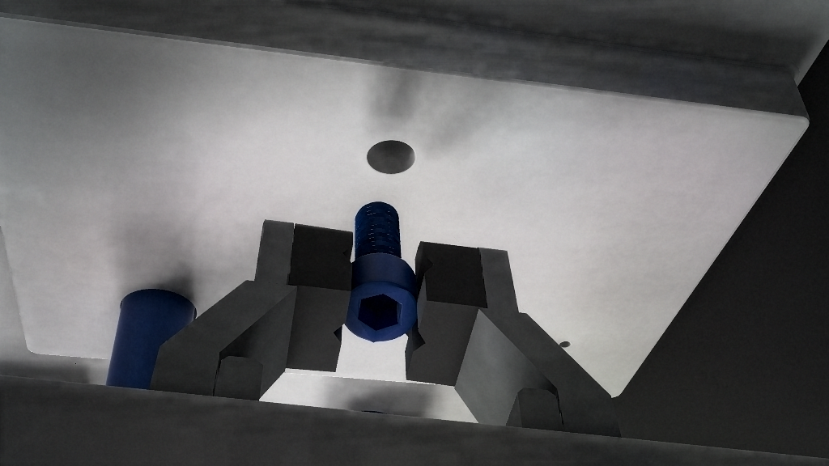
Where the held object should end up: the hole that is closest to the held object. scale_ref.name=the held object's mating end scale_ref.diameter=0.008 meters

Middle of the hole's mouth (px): (391, 157)
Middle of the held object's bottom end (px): (377, 218)
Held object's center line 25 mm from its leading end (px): (379, 300)
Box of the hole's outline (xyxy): [367, 140, 414, 173]
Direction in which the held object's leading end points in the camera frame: [-0.05, -0.54, 0.84]
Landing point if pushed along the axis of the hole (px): (377, 172)
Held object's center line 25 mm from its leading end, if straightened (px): (376, 332)

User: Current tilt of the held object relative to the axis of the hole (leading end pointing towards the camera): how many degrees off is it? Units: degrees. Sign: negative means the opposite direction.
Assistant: -18

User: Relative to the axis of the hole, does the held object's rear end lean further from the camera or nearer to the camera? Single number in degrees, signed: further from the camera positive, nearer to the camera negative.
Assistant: -18

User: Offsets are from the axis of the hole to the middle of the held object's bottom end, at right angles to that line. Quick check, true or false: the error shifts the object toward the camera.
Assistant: False

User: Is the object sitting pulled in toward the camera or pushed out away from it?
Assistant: Pushed out away from the camera, 4.0 mm.

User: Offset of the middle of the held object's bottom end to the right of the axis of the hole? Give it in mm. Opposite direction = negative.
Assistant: -2.7

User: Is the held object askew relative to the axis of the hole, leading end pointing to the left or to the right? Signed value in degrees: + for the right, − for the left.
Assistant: -1
